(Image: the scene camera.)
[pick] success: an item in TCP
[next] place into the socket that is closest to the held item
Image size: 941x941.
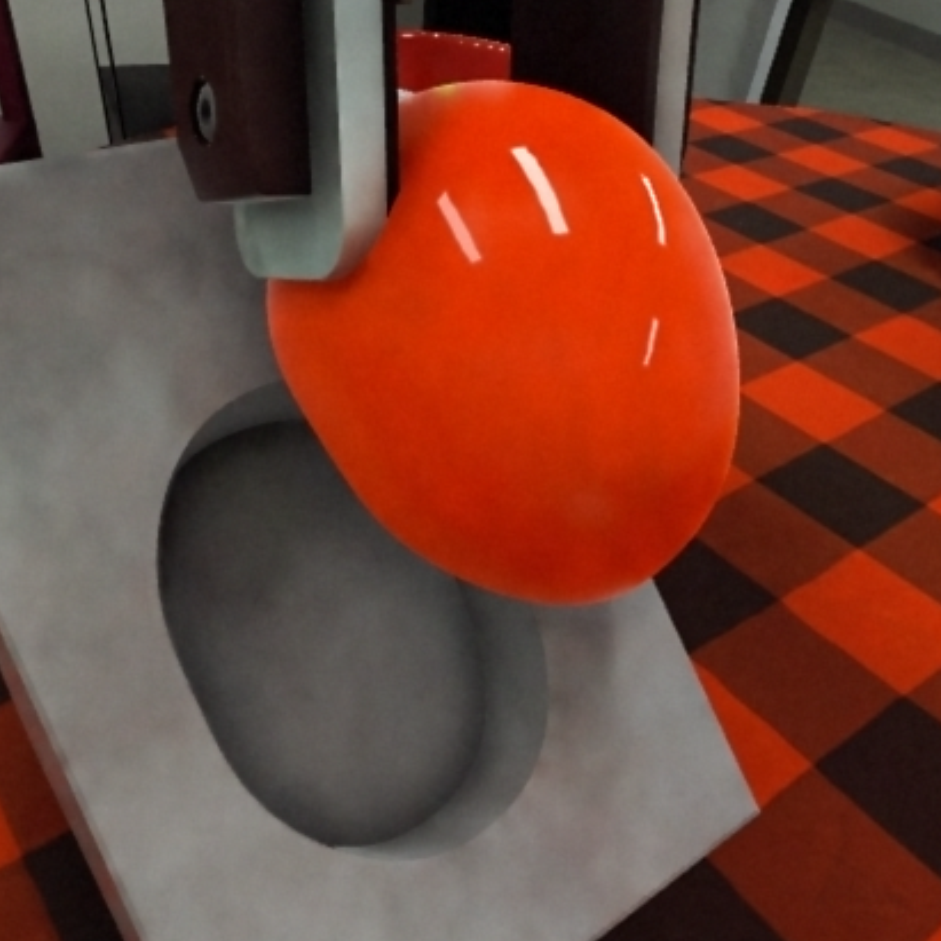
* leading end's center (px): (480, 376)
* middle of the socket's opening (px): (366, 612)
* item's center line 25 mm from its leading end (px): (573, 213)
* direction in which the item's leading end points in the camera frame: [-0.27, 0.40, 0.88]
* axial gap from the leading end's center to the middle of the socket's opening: 16.8 mm
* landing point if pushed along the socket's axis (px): (421, 425)
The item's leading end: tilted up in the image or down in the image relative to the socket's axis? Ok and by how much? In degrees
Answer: down, 12°
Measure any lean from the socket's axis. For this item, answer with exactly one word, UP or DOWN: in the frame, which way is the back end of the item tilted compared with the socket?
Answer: UP
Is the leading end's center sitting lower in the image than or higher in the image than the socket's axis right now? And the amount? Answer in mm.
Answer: higher, 25.8 mm
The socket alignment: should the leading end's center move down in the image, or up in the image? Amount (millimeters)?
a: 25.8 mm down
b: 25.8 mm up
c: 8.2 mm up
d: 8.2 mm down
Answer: a
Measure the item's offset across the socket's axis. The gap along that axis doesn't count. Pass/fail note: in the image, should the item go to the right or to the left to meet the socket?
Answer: To the left
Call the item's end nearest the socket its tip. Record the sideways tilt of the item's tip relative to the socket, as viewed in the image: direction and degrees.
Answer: Right, 7°
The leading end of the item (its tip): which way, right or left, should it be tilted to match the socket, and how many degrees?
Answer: Left, 7°
